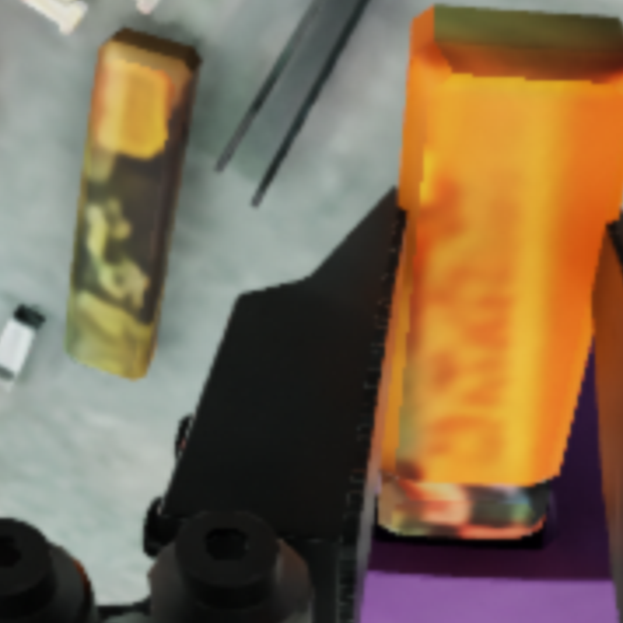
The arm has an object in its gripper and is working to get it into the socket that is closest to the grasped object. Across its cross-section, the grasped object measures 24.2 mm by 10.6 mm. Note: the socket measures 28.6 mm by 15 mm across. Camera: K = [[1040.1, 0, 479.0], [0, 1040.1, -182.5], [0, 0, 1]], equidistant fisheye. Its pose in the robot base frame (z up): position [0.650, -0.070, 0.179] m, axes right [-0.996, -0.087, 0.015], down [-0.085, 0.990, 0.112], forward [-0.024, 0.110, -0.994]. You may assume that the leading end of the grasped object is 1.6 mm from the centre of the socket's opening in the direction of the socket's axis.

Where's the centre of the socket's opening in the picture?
(459,512)
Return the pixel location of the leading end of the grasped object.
(458,516)
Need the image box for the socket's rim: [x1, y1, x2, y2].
[361, 473, 557, 550]
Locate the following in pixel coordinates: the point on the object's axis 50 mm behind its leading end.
(496,272)
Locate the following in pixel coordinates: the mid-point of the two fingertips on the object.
(501,208)
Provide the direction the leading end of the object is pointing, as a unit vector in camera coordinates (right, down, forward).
[-0.10, 0.96, 0.27]
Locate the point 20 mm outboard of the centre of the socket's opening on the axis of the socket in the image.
(471,415)
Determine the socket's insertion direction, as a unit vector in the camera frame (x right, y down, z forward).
[-0.09, 0.99, 0.11]
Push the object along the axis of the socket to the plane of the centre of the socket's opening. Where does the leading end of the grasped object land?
(457,523)
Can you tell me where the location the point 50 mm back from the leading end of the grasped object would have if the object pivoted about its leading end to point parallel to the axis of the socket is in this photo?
(489,232)
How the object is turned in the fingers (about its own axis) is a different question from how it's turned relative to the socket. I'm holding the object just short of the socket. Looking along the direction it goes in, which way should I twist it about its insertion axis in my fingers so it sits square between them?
Clockwise
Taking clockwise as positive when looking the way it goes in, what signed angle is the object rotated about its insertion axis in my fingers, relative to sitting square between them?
-4°
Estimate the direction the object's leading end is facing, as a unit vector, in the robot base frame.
[0.01, 0.99, -0.17]
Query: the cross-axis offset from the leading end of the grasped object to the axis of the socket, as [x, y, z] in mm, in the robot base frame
[-0.4, 0.0, -2.4]
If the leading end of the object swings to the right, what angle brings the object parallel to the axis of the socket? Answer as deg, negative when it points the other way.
1
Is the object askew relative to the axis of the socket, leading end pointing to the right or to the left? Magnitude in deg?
left, 1 deg
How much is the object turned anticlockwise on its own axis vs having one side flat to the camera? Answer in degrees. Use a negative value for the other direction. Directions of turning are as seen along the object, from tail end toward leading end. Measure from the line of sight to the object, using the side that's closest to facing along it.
8
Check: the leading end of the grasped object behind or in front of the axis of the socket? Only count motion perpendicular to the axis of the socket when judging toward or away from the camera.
in front
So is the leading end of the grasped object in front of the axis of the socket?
yes
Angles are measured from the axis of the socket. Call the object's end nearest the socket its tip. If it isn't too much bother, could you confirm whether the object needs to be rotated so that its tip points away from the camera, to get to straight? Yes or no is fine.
No
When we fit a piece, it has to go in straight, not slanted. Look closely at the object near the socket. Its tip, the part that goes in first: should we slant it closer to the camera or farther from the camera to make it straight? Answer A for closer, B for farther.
A
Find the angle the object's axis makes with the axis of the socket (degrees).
10 deg
